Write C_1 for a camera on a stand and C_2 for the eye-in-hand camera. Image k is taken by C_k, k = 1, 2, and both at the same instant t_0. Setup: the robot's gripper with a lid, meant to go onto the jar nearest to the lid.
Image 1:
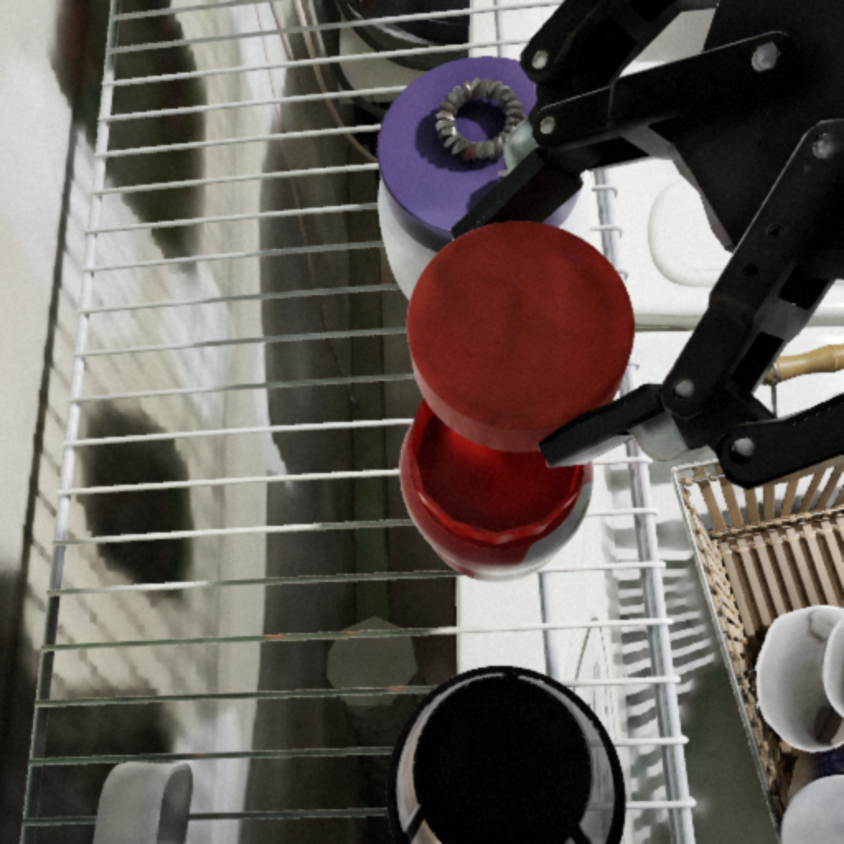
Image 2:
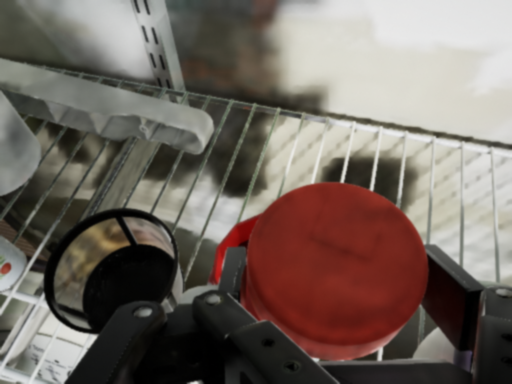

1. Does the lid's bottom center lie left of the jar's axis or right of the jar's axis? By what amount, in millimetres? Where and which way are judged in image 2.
Right, 22.9 mm
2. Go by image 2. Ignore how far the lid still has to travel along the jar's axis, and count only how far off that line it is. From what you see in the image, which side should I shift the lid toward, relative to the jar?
The left
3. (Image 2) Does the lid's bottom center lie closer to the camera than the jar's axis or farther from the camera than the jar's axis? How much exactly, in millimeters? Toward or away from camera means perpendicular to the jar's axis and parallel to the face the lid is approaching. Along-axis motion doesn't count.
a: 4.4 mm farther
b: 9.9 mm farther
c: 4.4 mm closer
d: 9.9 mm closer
d
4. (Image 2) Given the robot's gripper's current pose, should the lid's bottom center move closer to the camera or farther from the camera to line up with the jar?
Farther
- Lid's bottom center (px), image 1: [516, 351]
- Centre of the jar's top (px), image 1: [496, 445]
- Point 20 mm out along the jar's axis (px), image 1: [497, 427]
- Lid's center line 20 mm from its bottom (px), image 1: [519, 323]
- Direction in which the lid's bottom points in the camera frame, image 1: [0.08, 0.30, 0.95]
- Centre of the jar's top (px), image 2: [275, 265]
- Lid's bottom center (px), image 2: [328, 276]
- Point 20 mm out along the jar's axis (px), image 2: [275, 246]
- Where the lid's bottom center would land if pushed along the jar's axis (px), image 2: [323, 294]
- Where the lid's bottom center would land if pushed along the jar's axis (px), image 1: [514, 374]
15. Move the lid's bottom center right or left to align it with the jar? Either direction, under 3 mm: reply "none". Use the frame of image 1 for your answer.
Left
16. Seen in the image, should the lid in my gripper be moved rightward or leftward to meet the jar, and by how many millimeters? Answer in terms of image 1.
Leftward, 3.8 mm
